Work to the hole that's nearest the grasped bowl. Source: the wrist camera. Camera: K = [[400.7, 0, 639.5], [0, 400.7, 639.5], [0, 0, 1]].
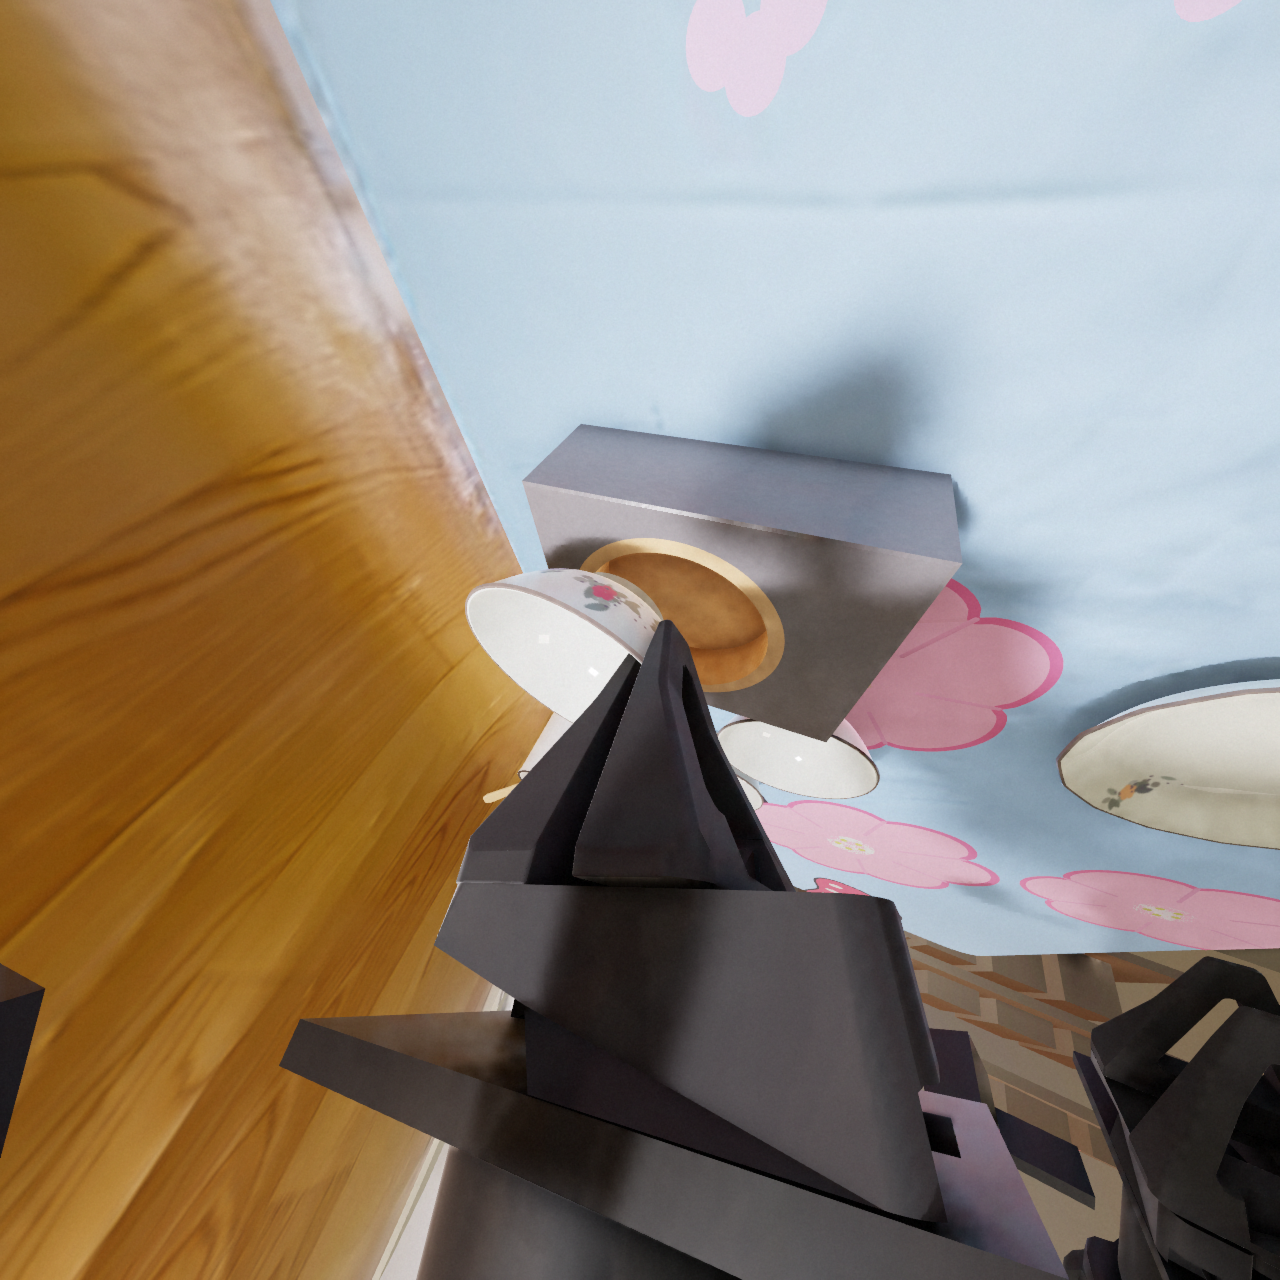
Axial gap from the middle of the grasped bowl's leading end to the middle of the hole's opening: 5.6 mm
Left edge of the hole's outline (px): [588, 586]
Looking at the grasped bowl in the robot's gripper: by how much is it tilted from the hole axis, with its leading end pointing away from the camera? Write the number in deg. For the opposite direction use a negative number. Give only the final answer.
-3
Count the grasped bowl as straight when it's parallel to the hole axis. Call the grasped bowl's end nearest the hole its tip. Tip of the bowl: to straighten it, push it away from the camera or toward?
Away
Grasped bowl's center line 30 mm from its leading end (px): [581, 666]
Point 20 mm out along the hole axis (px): [655, 665]
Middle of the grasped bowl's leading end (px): [620, 610]
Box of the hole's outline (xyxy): [587, 552, 767, 684]
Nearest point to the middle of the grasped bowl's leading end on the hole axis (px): [667, 638]
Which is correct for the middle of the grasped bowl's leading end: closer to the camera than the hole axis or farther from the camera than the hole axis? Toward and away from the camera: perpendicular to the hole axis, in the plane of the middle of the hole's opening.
Closer
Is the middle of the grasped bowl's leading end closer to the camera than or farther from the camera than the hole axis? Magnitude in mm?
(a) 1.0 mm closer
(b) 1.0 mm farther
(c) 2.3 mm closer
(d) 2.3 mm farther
c
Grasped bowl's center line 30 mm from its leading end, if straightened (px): [588, 667]
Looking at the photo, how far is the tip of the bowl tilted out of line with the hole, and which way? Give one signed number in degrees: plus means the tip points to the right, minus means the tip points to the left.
5°
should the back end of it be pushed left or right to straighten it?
right
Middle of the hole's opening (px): [671, 628]
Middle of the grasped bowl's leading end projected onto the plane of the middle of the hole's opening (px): [625, 601]
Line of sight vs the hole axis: 52 deg
